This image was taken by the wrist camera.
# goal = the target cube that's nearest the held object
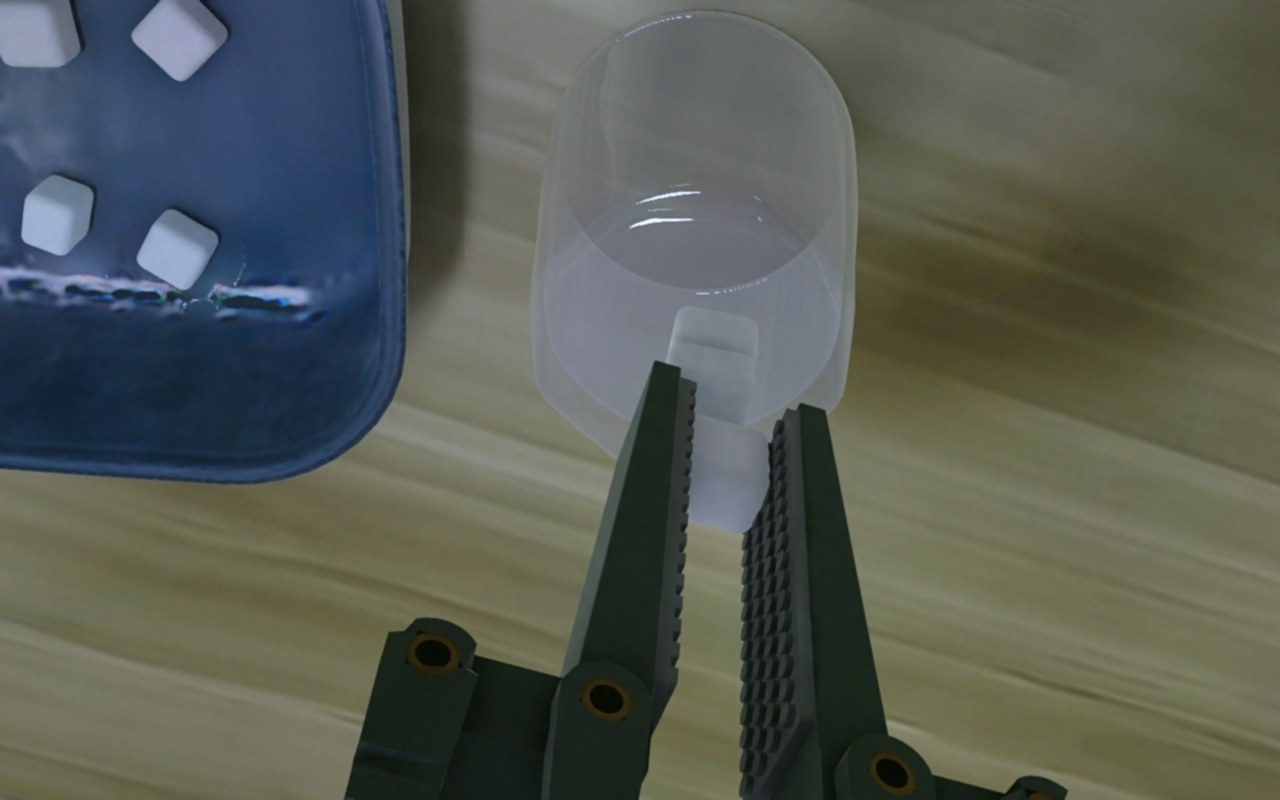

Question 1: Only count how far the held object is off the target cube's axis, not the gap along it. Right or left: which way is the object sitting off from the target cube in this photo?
right
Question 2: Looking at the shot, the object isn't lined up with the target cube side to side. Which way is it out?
Right
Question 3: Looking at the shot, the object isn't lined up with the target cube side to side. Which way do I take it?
Left
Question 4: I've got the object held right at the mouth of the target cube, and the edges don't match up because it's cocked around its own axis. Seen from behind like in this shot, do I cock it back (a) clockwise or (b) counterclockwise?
b
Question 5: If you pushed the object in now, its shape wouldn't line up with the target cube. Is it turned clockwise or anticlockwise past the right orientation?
It's turned clockwise past it.
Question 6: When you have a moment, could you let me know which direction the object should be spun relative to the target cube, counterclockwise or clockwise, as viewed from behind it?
Counterclockwise
